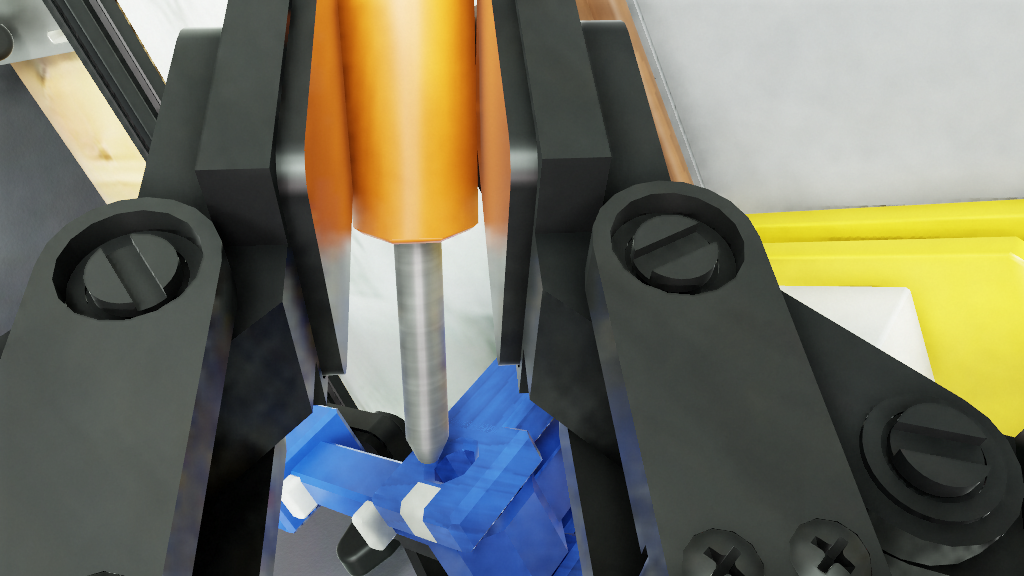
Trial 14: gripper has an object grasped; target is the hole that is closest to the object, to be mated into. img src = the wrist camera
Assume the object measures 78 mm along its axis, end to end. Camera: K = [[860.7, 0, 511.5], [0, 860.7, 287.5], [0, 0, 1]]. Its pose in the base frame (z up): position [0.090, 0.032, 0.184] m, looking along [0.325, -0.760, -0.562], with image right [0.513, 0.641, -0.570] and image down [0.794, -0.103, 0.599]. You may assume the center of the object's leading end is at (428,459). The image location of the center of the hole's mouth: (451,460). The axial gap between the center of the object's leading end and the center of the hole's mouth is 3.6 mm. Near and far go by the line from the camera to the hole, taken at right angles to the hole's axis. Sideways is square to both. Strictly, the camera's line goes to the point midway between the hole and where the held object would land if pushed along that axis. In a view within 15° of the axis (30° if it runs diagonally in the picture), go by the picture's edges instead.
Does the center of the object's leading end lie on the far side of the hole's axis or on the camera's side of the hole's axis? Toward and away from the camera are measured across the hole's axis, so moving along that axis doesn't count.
camera's side

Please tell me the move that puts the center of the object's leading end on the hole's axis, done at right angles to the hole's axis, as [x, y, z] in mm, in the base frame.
[-0.1, -0.6, -3.2]

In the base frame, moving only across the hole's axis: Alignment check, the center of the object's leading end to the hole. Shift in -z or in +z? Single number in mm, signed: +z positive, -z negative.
-3.2

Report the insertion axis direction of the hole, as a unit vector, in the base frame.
[0.99, -0.16, 0.00]

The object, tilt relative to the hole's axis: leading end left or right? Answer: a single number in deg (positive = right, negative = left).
-23.3

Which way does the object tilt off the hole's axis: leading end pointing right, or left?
left
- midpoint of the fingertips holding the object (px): (409,21)
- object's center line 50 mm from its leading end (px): (410,105)
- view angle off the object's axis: 54.3°
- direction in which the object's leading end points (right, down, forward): [0.00, 0.91, 0.42]
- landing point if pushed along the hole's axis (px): (440,477)
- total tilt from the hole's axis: 24.0°
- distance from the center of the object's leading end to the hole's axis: 3.3 mm
